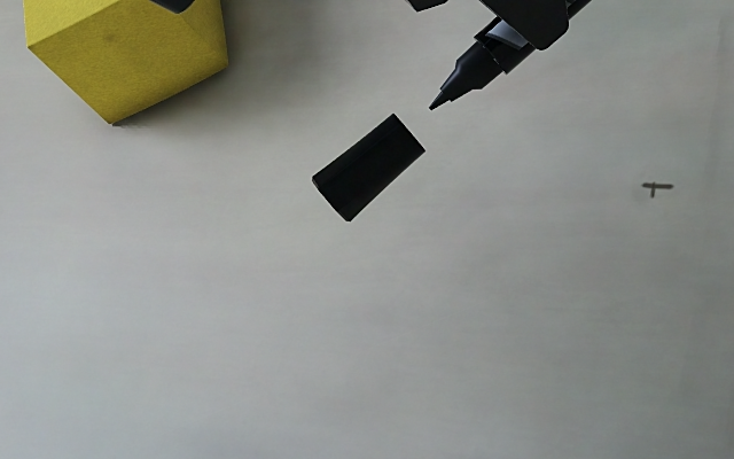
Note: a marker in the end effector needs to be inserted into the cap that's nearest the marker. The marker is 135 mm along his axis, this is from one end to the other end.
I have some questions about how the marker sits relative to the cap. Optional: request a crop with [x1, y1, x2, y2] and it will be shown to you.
[360, 20, 530, 190]
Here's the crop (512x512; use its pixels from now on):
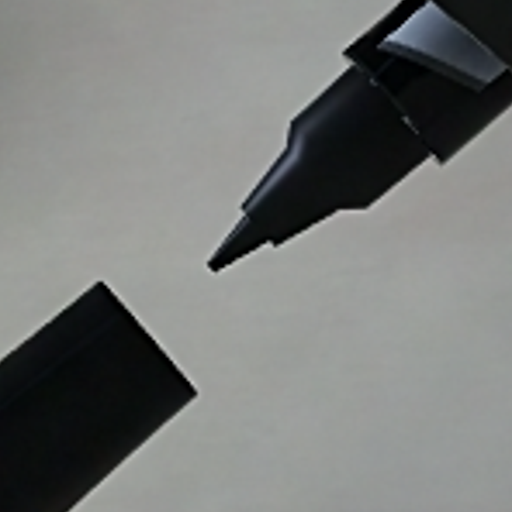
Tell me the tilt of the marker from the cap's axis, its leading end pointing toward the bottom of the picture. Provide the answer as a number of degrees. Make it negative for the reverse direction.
+1
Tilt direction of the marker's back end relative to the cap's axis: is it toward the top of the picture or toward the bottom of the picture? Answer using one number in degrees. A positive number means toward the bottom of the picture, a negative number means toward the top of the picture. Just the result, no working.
-1
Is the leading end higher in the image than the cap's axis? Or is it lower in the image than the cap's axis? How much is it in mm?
Higher, 1.2 mm
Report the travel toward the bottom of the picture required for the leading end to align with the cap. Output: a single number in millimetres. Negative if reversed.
+1.2
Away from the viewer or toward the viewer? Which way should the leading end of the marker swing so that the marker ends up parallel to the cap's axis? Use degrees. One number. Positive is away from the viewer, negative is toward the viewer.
-1
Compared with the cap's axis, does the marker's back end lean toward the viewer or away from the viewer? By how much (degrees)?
Toward, 1°
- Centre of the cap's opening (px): [149, 336]
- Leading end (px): [210, 268]
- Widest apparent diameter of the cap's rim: 126 px
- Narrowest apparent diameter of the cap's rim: 2 px
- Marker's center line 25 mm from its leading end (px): [407, 96]
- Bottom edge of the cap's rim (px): [191, 385]
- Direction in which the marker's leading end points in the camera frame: [-0.75, 0.66, 0.06]
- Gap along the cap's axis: 8.7 mm
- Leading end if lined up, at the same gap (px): [218, 278]
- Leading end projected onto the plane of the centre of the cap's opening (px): [141, 327]
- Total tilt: 1°
